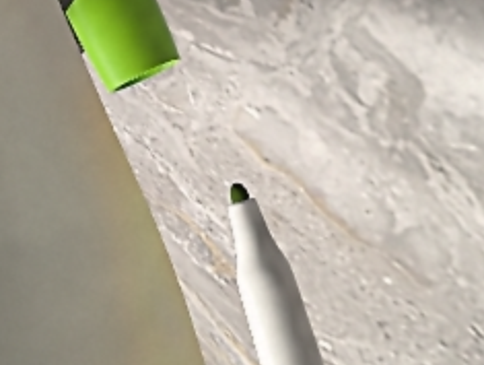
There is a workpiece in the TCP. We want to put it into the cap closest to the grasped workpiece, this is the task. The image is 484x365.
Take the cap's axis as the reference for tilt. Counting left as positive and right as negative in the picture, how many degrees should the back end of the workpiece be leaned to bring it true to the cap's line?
-8°

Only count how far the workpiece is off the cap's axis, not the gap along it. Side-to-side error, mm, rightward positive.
4.9 mm
